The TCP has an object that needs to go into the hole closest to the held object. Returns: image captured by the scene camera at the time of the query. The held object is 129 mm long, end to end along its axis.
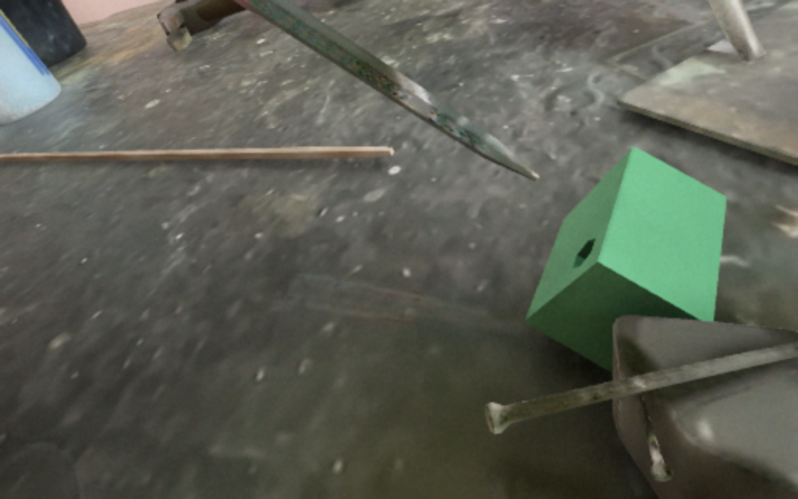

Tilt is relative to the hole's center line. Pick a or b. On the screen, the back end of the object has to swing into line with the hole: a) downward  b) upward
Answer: a
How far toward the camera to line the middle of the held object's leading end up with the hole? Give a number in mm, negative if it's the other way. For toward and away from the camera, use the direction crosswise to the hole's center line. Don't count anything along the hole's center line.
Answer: 3.3
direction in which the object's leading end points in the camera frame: [0.82, 0.57, -0.12]
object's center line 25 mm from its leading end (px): (442, 117)
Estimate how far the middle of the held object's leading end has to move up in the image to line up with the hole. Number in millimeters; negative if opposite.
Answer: -8.8
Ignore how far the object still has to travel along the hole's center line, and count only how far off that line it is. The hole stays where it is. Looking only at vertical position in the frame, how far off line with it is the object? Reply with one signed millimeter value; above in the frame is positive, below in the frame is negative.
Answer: +8.8 mm
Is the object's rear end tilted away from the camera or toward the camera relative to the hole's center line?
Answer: away
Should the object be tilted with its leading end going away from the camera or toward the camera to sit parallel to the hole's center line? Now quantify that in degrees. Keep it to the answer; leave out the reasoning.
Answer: 5° away
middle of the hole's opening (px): (583, 253)
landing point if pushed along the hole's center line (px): (603, 216)
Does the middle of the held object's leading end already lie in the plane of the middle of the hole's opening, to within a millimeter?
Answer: no
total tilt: 6°
